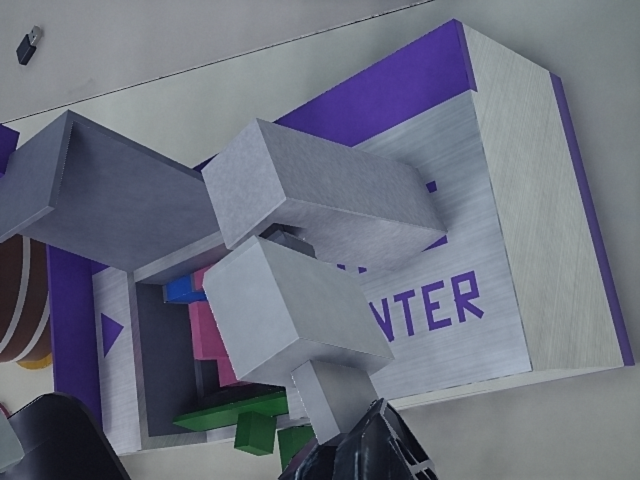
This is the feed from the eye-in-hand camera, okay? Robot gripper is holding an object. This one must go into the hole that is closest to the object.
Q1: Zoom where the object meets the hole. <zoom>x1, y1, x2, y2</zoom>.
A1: <zoom>140, 150, 440, 450</zoom>
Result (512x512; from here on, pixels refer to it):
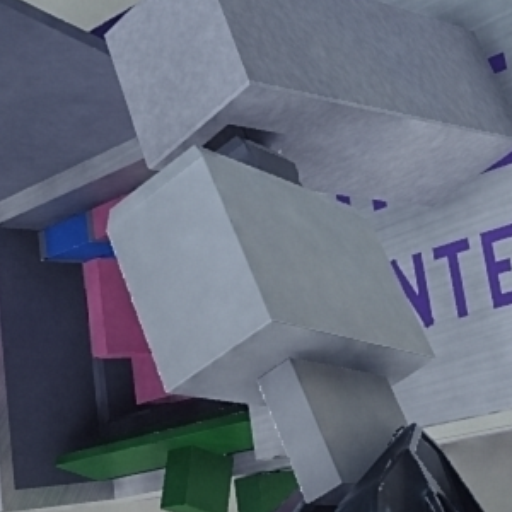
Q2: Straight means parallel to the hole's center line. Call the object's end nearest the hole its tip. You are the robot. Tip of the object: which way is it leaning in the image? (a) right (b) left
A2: b
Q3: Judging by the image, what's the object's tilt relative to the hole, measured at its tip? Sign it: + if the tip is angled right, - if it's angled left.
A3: -3.2°
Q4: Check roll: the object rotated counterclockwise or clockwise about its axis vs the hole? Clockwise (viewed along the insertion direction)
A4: clockwise
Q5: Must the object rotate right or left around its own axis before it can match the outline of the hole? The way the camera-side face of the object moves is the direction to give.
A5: left
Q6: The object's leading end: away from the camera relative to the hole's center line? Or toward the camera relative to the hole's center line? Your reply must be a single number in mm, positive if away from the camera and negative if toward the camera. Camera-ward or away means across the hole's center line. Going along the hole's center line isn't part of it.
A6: -5.7
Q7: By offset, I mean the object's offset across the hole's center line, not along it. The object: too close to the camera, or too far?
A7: Too close
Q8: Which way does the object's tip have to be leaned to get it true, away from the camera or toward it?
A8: Toward
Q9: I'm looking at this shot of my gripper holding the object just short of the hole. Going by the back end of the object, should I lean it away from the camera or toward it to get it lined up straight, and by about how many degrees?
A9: Away from the camera, 3.5°
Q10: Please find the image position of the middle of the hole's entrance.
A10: (243, 146)
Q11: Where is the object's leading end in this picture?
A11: (244, 151)
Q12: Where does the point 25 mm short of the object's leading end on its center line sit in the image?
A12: (304, 286)
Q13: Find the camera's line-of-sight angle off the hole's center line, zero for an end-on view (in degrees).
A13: 63.7°
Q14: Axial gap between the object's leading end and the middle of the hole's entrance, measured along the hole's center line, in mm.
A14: 3.7 mm
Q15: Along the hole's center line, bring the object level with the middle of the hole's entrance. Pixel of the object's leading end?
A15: (237, 132)
